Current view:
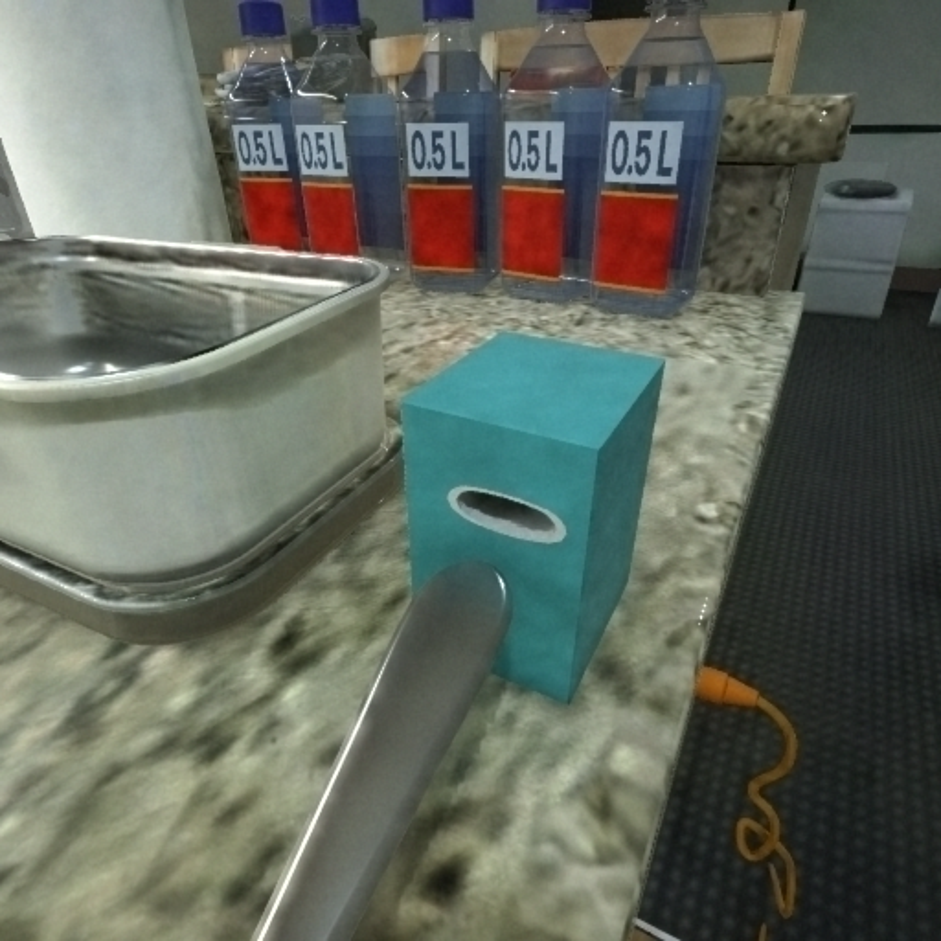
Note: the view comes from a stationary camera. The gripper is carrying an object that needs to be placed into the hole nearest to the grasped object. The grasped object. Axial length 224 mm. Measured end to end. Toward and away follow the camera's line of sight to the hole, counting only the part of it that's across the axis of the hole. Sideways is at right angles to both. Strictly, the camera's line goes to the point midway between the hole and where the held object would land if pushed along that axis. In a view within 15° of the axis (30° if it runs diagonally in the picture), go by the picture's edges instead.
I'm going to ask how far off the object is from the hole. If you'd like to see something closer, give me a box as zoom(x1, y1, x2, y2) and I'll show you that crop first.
zoom(210, 410, 740, 940)
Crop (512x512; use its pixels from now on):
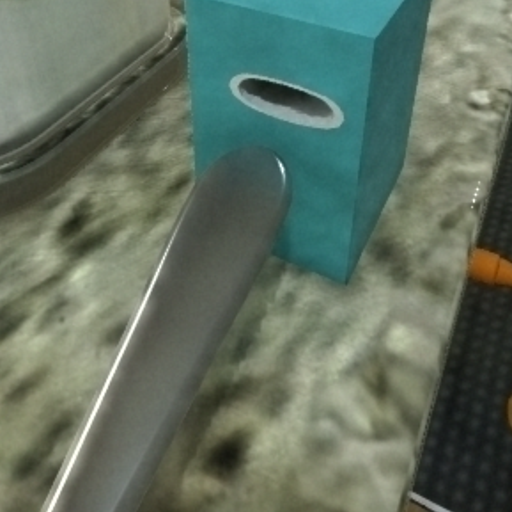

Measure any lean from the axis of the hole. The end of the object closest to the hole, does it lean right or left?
It leans left.

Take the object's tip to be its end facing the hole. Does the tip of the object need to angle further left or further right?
Further right

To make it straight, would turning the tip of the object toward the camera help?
No

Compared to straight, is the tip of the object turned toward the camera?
Yes

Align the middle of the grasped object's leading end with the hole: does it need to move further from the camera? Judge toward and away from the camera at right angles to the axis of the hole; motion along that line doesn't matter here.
No

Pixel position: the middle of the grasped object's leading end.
(265, 149)

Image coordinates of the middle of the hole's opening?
(284, 101)

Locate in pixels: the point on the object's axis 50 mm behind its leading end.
(144, 393)

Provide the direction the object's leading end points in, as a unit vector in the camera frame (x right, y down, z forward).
[0.37, -0.62, 0.69]

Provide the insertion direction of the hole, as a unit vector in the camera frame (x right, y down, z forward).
[0.47, -0.45, 0.76]

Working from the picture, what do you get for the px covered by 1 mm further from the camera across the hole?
3.7

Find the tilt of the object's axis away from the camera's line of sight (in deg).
53°

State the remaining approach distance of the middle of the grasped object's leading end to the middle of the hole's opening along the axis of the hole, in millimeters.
6 mm

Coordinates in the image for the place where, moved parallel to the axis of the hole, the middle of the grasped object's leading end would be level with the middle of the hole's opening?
(277, 133)
